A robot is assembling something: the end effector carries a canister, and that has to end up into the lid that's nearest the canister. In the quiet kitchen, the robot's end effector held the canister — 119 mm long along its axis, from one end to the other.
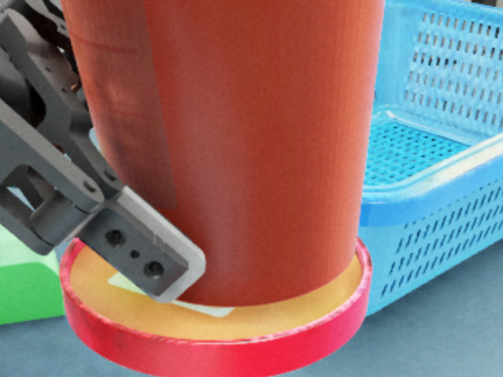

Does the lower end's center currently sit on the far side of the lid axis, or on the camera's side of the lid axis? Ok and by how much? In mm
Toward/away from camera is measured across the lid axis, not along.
0 mm
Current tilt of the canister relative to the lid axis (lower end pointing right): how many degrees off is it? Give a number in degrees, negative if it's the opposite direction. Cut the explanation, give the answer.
4
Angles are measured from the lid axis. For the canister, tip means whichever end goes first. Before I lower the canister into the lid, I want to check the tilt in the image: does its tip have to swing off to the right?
No
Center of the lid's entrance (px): (215, 258)
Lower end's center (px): (242, 250)
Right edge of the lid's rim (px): (364, 257)
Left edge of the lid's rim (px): (67, 259)
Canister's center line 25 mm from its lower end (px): (237, 189)
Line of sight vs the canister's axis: 62 deg
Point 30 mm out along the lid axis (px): (214, 184)
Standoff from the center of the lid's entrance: 3 mm
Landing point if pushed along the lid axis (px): (242, 258)
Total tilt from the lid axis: 4 deg
